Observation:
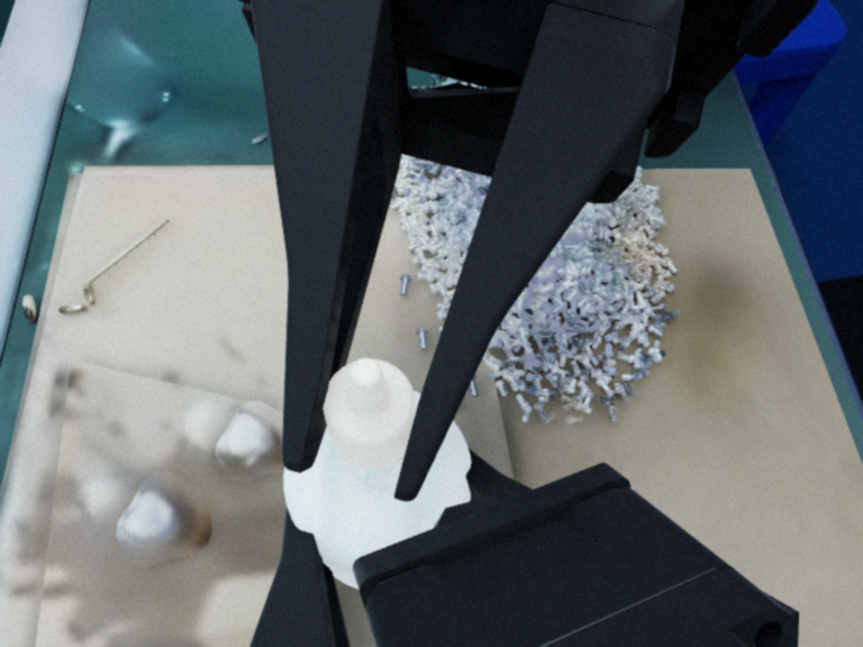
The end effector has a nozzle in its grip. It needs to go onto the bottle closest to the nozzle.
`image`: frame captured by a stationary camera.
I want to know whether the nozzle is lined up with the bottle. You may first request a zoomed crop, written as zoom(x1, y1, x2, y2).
zoom(260, 340, 480, 560)
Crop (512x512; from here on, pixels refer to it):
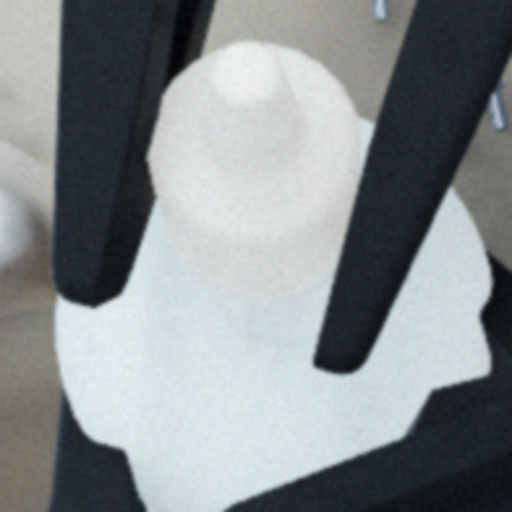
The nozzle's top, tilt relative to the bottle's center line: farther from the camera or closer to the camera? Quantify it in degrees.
Closer, 5.7 degrees
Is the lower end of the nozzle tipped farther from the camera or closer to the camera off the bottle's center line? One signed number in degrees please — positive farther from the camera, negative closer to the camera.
5.7
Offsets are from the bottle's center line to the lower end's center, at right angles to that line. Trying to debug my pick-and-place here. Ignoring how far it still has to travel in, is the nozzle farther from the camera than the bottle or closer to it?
Farther
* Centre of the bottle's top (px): x=278, y=234
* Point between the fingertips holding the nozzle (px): x=211, y=330
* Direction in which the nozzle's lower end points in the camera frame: [-0.08, 0.36, 0.93]
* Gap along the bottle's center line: 3.5 mm
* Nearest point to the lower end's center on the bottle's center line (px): x=278, y=222
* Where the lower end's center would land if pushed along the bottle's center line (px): x=261, y=212
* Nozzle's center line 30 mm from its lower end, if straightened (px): x=257, y=67
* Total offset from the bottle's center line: 2.4 mm
